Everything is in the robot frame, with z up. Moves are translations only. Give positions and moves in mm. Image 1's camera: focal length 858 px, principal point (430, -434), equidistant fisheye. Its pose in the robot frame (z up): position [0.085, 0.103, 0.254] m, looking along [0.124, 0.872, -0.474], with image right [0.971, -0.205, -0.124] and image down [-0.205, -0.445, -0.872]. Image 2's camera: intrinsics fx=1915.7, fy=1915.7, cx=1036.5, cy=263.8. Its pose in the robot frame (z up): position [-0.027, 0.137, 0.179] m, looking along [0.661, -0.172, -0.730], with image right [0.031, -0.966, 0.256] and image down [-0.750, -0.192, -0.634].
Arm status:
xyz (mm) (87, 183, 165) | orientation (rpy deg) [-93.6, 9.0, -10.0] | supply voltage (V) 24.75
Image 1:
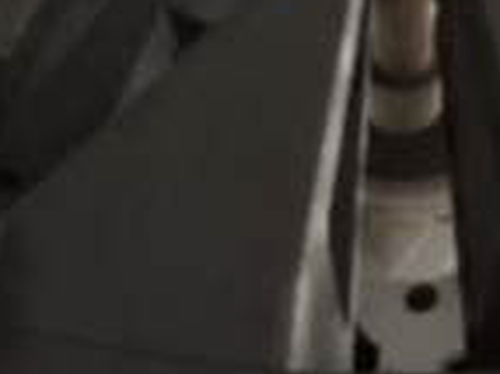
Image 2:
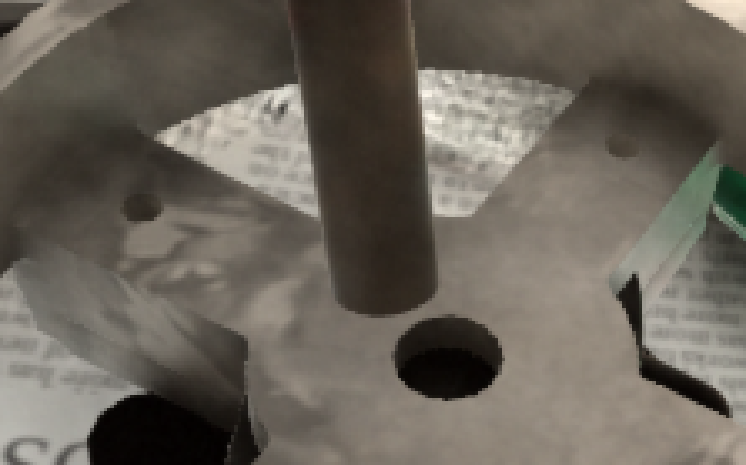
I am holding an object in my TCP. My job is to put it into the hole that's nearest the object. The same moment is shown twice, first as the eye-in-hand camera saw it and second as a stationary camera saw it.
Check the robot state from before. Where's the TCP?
(87, 183, 165)
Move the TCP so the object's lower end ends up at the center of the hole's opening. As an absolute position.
(89, 179, 155)
